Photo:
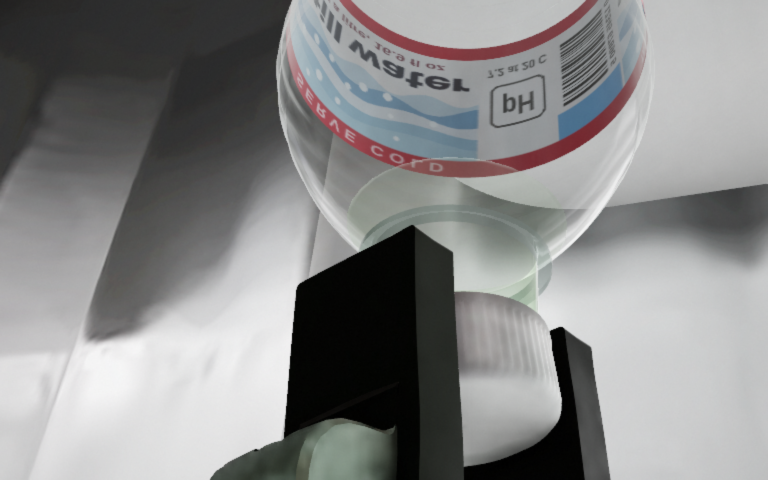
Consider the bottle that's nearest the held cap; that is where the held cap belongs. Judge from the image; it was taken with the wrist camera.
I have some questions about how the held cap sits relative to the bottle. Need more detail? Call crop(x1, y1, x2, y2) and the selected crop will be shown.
crop(330, 160, 640, 470)
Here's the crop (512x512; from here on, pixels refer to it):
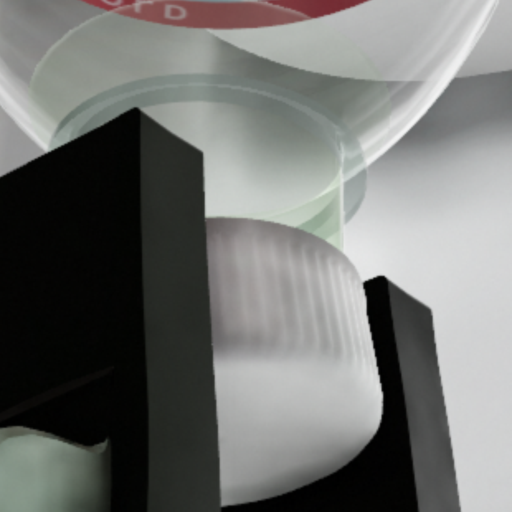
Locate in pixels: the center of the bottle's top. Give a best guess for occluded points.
(203, 186)
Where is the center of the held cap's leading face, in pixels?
(197, 315)
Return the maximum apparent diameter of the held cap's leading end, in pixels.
333 px
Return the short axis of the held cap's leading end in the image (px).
176 px
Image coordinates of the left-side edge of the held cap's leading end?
(31, 325)
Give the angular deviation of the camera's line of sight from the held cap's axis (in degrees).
58.3 deg
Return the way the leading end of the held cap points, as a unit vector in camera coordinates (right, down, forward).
[-0.05, -0.77, 0.64]
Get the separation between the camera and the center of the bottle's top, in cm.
12.0 cm
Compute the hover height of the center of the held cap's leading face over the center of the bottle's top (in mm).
12.5 mm
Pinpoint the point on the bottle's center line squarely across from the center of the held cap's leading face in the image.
(197, 312)
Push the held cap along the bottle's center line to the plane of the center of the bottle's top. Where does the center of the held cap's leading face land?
(203, 188)
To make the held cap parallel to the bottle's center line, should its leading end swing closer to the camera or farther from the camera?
Closer
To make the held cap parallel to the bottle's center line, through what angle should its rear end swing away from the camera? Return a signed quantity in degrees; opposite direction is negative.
3.5
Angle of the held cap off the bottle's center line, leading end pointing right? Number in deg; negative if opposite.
-8.0
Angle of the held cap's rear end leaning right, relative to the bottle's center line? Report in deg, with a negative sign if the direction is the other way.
8.0
